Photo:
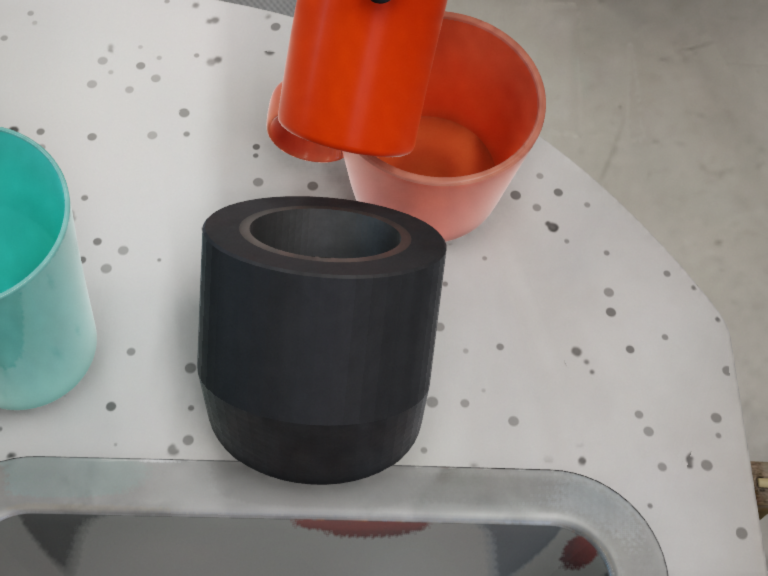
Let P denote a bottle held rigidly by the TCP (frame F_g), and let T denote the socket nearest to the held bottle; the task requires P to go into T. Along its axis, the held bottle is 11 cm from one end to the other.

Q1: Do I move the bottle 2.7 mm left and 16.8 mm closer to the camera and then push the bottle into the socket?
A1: Not yet. Tilt the bottle's rear end 8° left, pivoting on its leading end. Then make that move, and push it straight in.
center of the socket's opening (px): (325, 231)
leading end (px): (345, 137)
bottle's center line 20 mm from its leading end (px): (363, 56)
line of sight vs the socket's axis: 71°
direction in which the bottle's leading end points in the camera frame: [-0.23, 0.91, 0.33]
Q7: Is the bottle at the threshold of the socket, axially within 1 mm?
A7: no
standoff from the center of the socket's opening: 19.0 mm
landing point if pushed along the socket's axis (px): (338, 211)
